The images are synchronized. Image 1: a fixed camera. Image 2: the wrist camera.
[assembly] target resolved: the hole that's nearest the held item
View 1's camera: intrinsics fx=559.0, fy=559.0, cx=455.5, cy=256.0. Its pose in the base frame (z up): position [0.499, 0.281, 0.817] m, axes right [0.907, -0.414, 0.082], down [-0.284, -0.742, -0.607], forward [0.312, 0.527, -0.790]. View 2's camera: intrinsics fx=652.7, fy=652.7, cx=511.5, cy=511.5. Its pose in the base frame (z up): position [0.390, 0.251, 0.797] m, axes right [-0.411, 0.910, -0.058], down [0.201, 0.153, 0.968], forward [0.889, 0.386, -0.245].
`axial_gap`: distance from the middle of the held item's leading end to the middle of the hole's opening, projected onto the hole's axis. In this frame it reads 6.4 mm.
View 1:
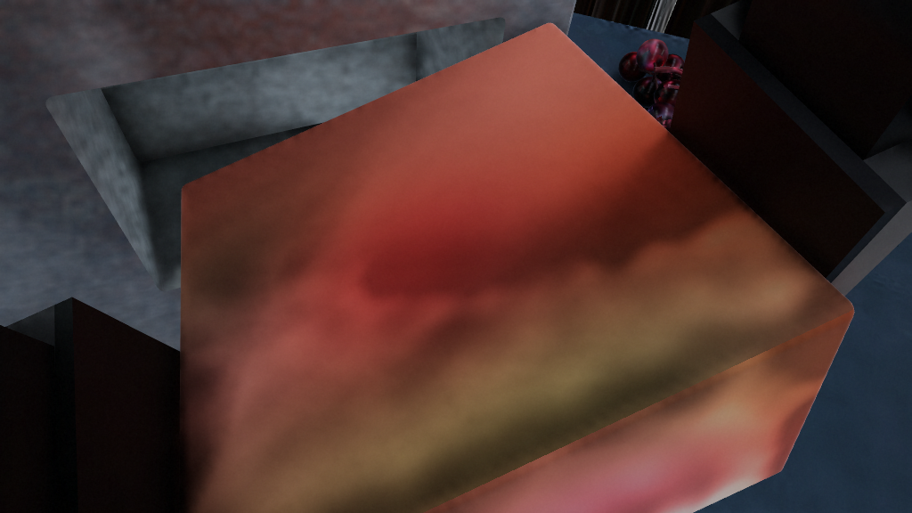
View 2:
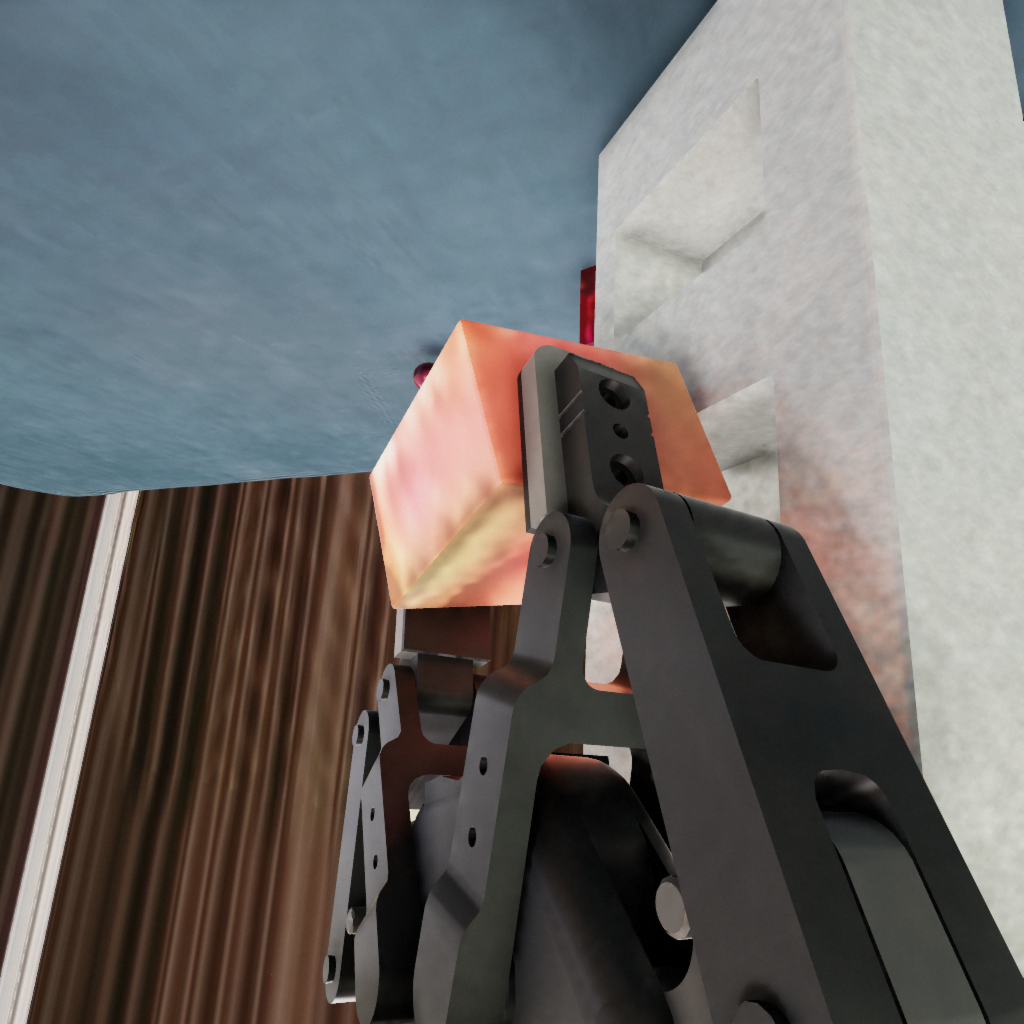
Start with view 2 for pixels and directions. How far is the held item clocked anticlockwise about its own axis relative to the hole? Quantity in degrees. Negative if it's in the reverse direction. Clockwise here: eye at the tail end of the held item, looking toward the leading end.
17

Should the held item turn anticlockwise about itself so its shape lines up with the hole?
No

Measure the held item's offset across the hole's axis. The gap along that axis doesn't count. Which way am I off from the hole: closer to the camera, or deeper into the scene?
Deeper into the scene.

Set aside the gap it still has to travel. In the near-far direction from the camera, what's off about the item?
It's too far from the camera.

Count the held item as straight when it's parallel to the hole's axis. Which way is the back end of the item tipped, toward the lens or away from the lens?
Toward the lens

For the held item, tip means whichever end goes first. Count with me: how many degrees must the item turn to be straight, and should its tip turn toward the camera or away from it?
9 degrees, toward the camera.

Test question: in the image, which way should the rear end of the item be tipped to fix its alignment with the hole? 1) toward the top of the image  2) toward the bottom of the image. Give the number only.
1

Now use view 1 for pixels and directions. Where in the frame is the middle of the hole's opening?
(320, 164)

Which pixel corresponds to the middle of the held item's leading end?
(407, 190)

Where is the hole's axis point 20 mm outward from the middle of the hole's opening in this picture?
(361, 257)

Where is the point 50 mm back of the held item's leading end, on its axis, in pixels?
(529, 466)

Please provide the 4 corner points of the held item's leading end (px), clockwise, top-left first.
(177, 181), (550, 16), (577, 196), (299, 321)

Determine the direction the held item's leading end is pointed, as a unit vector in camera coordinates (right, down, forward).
[-0.31, -0.66, 0.68]

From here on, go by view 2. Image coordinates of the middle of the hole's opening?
(679, 500)

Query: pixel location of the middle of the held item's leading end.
(628, 492)

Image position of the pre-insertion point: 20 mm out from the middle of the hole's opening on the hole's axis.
(608, 486)

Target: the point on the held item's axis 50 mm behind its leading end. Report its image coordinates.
(449, 484)

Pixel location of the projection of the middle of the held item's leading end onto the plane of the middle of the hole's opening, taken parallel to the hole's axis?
(648, 496)

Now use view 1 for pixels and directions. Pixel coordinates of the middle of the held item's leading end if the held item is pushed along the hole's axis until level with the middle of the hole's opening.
(394, 165)

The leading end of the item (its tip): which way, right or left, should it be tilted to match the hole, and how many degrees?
Left, 4°
